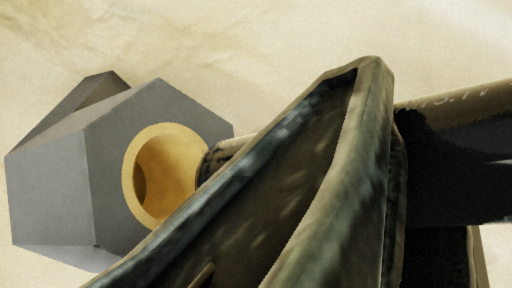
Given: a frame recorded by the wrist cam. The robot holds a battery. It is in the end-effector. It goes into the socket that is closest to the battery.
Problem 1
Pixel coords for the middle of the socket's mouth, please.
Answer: [172, 177]
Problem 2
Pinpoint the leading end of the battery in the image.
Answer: [227, 185]
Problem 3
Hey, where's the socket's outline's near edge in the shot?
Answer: [132, 182]
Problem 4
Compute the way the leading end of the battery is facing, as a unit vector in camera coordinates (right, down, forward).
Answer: [-0.66, 0.12, 0.74]
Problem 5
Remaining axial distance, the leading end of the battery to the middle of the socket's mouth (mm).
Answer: 15.7 mm
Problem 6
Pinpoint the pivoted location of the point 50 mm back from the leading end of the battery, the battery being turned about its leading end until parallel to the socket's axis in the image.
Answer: [460, 157]
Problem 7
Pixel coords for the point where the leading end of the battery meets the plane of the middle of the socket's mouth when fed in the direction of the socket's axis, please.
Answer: [183, 190]
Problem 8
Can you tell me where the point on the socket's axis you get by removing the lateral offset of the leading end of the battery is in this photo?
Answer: [216, 170]
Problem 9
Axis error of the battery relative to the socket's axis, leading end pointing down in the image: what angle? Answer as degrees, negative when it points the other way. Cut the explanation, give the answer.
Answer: -1
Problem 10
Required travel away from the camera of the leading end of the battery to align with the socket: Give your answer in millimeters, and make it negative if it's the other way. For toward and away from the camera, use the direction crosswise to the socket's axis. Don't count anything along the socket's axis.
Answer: -2.4
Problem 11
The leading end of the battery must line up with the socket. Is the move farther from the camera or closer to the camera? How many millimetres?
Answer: closer, 2.4 mm
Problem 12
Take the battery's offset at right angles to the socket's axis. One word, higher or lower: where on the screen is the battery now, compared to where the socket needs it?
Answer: lower
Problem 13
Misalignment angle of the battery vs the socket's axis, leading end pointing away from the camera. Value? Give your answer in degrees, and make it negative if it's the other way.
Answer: +1
